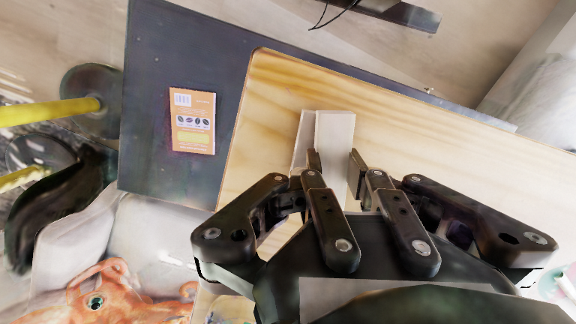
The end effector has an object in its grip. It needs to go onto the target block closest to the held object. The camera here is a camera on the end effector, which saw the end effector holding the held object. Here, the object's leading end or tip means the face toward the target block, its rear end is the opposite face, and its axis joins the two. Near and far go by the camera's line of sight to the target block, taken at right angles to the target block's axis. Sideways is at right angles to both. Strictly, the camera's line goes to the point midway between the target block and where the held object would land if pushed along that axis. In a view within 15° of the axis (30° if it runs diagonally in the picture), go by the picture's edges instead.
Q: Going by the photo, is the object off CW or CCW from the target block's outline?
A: It's off 9° CCW.
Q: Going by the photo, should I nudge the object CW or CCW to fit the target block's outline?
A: Nudge it 9° CW.
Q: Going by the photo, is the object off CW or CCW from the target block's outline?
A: It's off 9° CCW.
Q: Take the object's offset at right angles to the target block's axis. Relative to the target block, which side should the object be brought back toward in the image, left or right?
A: Left
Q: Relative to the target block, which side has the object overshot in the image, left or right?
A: Right
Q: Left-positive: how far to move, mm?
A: 14.6 mm
